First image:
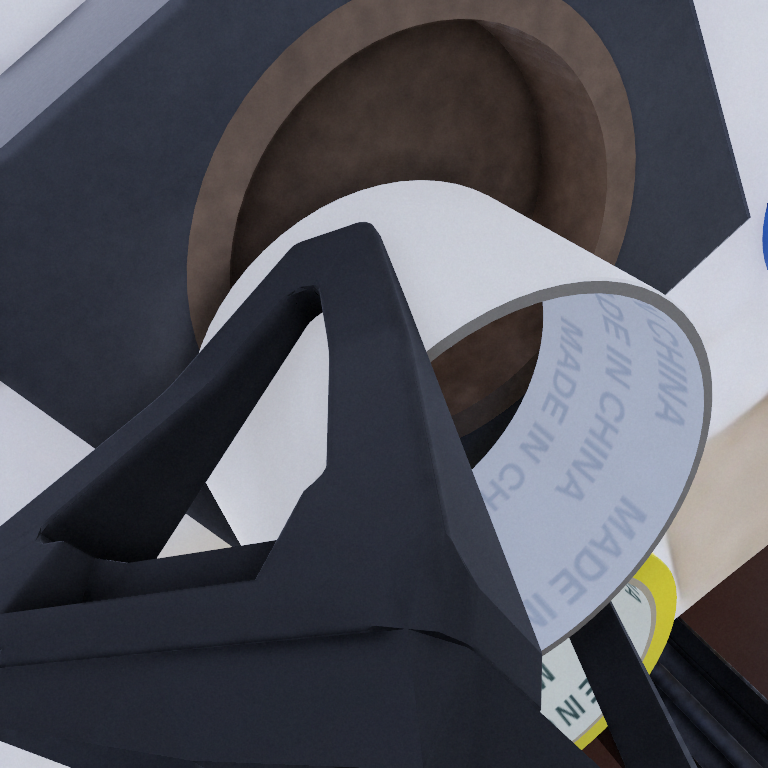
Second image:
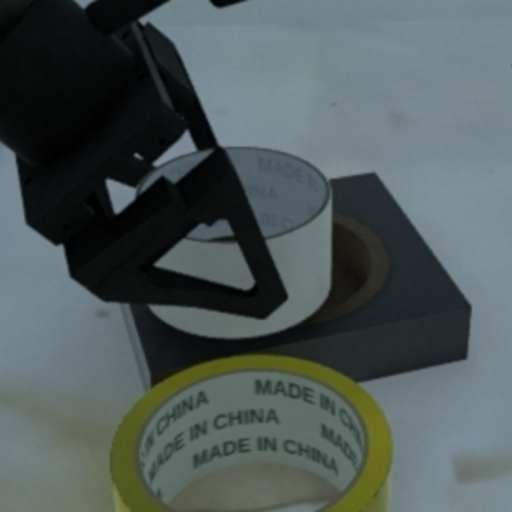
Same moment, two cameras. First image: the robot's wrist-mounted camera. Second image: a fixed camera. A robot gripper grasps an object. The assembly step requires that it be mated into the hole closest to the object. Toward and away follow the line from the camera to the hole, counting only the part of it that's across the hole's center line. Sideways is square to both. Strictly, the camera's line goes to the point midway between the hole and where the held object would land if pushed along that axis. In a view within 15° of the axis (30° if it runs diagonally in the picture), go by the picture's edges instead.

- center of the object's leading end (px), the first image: [387, 379]
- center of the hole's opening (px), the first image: [436, 250]
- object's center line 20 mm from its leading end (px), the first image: [439, 431]
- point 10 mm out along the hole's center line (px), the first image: [464, 271]
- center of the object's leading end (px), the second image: [237, 281]
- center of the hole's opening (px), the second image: [281, 261]
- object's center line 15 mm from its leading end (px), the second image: [236, 252]
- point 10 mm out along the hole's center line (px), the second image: [280, 243]
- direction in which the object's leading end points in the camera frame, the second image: [-0.03, 0.85, 0.52]
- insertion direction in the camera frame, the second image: [-0.03, 0.85, 0.53]
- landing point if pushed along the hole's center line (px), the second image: [238, 287]
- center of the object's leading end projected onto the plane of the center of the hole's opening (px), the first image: [380, 372]
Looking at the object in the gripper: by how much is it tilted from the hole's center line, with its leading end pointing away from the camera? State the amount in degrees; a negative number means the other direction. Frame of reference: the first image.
+1
